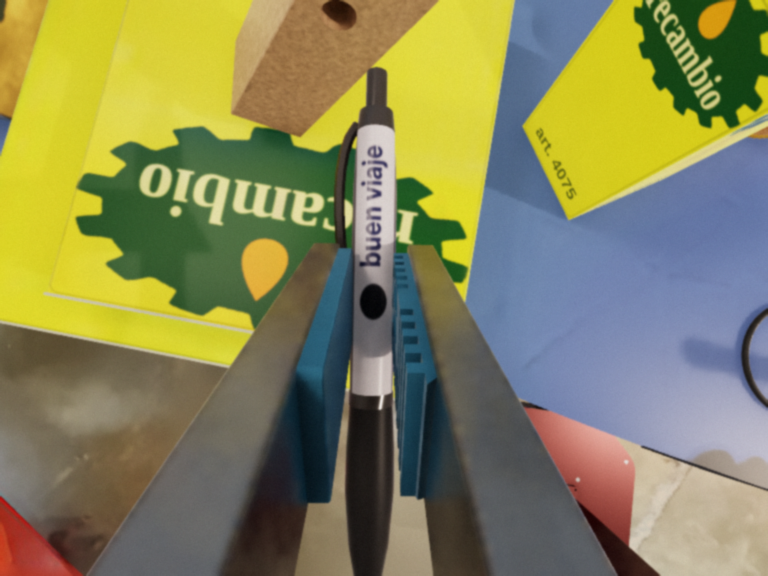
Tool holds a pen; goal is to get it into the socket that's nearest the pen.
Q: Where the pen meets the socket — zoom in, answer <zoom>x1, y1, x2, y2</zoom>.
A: <zoom>270, 0, 500, 230</zoom>
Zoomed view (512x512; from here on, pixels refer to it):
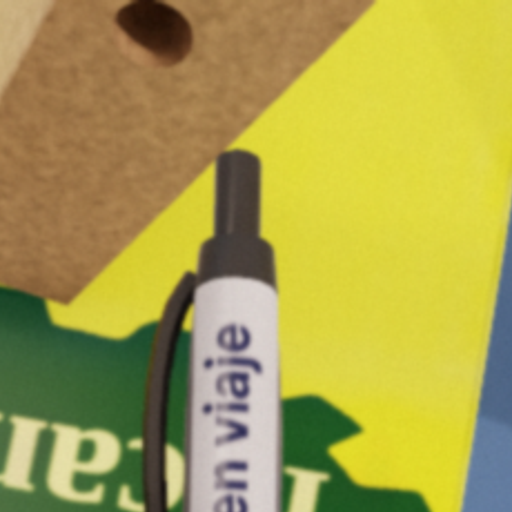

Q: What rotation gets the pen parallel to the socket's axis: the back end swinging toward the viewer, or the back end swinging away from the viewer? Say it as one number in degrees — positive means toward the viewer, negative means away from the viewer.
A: +3

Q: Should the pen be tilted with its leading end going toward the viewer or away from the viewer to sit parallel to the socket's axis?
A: Away

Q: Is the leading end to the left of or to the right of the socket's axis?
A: Right

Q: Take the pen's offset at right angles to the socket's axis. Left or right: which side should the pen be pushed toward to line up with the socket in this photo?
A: left

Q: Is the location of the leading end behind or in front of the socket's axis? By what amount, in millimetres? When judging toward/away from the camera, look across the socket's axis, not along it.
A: In front, 3.7 mm

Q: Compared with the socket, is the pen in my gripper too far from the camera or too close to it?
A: It's too close to the camera.
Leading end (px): (238, 164)
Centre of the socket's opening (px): (152, 35)
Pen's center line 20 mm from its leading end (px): (235, 342)
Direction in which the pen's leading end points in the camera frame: [0.02, -1.00, 0.04]

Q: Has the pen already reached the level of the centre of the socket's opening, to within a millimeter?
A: No
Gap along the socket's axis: 17.5 mm
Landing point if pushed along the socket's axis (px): (242, 17)
